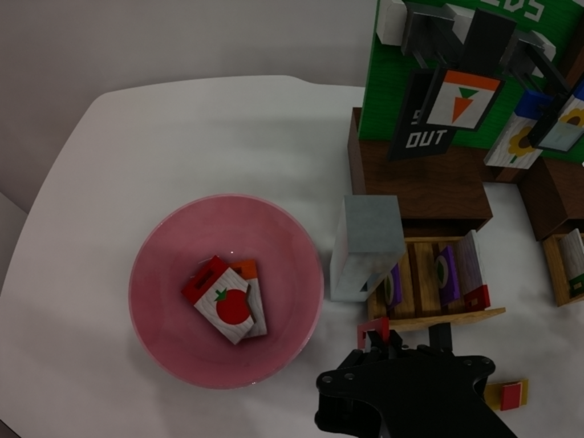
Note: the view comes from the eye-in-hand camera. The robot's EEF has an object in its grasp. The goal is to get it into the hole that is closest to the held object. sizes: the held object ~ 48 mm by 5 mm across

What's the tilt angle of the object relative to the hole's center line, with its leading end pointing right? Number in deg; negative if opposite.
1
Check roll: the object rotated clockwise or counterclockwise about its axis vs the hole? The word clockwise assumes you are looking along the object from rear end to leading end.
clockwise
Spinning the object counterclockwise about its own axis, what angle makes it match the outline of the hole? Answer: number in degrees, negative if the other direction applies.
10
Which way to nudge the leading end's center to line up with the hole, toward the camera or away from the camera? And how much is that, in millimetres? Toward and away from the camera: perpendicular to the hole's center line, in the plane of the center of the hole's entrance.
Unclear from this view: somewhere between 10 mm toward and 2 mm away. I'd look again from closer, or from another side.
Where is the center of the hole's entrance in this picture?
[369, 283]
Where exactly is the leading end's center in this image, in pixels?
[371, 321]
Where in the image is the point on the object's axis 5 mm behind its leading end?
[371, 328]
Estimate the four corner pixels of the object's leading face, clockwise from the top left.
[356, 325], [381, 317], [388, 317], [362, 325]
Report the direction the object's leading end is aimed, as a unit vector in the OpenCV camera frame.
[0.03, -0.89, 0.45]
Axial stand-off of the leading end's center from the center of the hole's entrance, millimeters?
28 mm
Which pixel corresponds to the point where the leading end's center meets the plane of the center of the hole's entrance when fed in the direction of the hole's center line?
[369, 285]
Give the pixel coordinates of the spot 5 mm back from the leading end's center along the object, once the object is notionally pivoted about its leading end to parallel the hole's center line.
[371, 328]
